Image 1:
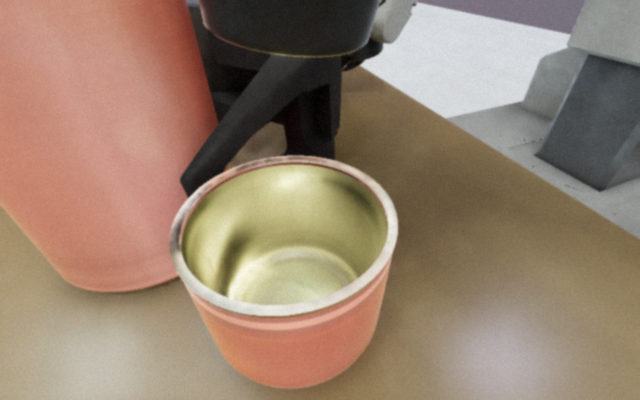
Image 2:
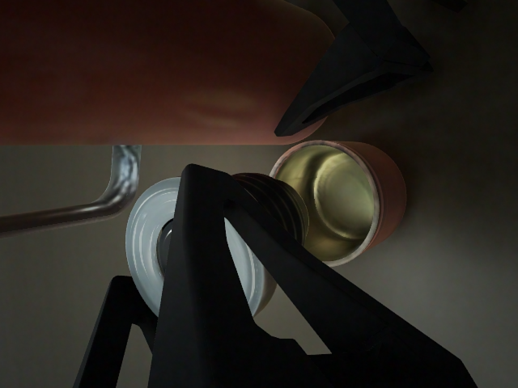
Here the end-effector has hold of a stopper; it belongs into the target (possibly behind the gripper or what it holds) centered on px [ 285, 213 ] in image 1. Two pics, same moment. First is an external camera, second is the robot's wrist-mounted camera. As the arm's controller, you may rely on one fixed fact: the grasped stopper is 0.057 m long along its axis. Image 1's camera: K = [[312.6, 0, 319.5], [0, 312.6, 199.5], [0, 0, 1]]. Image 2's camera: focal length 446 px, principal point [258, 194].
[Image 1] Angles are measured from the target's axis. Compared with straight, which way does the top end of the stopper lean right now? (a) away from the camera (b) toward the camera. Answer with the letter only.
b

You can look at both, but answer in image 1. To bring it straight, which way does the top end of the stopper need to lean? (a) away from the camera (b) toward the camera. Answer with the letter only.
a

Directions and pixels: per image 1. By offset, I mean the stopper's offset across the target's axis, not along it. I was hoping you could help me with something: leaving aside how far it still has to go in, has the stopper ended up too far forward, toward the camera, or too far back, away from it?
back

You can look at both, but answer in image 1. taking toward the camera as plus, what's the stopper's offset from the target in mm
-2 mm

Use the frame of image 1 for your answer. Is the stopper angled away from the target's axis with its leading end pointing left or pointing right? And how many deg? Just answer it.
left, 7°

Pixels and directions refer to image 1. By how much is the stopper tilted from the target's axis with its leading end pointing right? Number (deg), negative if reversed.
-7
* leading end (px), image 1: [288, 30]
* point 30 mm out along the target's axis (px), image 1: [274, 115]
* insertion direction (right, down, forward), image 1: [0.02, 0.77, 0.64]
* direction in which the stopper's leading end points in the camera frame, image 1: [-0.12, 0.74, 0.67]
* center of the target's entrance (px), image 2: [317, 204]
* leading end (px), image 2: [273, 216]
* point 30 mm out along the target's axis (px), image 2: [284, 212]
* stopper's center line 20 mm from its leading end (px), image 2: [248, 229]
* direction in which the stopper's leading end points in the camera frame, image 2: [0.49, -0.20, 0.85]
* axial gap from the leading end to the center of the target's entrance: 47 mm
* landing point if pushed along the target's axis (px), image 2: [326, 203]
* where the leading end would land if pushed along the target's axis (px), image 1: [301, 206]

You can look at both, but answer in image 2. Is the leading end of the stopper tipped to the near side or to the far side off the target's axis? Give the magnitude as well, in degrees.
far side, 4°

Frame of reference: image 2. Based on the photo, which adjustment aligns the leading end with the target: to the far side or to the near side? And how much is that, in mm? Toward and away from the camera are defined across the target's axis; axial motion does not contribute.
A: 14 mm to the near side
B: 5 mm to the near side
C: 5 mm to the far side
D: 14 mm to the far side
C

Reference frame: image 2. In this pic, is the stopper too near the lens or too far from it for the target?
Too near
